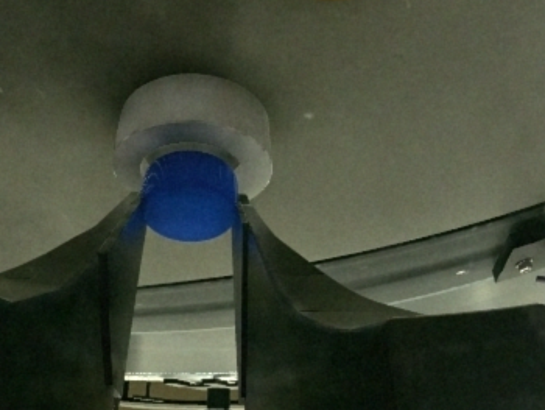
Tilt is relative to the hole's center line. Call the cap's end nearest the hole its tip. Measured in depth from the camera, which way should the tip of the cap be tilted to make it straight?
Toward the camera

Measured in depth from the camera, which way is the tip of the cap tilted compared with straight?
Away from the camera

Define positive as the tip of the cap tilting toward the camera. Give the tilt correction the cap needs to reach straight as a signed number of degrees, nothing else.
10
